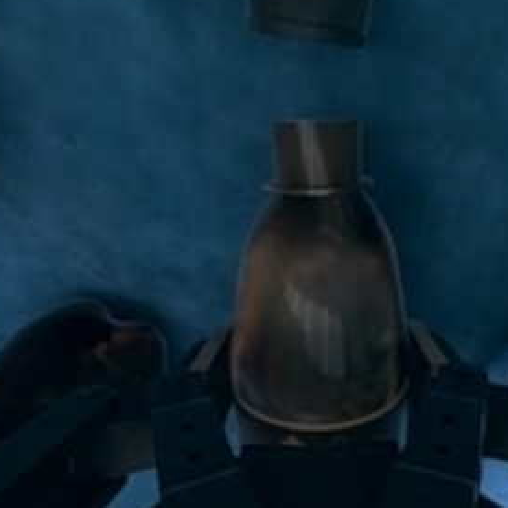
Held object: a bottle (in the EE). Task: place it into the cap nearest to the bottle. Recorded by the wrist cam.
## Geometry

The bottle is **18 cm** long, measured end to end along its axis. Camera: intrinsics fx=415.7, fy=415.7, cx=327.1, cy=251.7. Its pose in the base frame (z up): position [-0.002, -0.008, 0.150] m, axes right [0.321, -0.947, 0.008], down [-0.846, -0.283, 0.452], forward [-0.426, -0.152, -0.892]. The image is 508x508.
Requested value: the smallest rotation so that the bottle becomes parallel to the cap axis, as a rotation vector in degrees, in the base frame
[2, -8, -9]
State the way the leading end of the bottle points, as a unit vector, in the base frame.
[0.93, 0.33, -0.15]
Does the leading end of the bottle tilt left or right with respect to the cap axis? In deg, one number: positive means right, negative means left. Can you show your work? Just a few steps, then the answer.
Leading end at (315, 120)
50 mm back along its center line: (319, 285)
If it were straight, that would be at (297, 274)
The difference has a component of 22.5 px right
At about 3.08 px/mm, that's 22.5 / 3.08 = 7.3 mm
Its tail end leans asin(7.3 / 50) = 8° that way, so its leading end points left
Answer: -8
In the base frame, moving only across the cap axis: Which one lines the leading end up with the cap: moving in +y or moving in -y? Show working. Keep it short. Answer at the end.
Move right ≈ -5.1 mm, along [0.19, -0.98, -0.02]
Move away from the camera ≈ 0.4 mm, along [-0.01, 0.02, -1.00]
y: -5.1 × -0.98 + 0.4 × 0.02 = 5.0 mm
Answer: +y
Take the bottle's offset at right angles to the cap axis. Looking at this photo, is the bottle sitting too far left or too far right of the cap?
It's sitting too far right.
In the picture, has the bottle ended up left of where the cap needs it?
No
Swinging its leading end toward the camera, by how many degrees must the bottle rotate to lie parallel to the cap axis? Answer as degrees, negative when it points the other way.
9
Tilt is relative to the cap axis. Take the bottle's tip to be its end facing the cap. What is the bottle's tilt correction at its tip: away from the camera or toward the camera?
The tip needs 9° toward the camera.
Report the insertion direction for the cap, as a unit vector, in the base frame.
[0.98, 0.19, -0.01]
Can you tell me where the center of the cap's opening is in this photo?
(305, 40)
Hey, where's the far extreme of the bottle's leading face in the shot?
(316, 119)
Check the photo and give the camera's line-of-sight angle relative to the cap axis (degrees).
90°
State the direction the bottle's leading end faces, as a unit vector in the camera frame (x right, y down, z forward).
[-0.02, -0.95, -0.31]
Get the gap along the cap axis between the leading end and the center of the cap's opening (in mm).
19.4 mm
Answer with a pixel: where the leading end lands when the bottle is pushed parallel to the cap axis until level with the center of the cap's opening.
(325, 43)
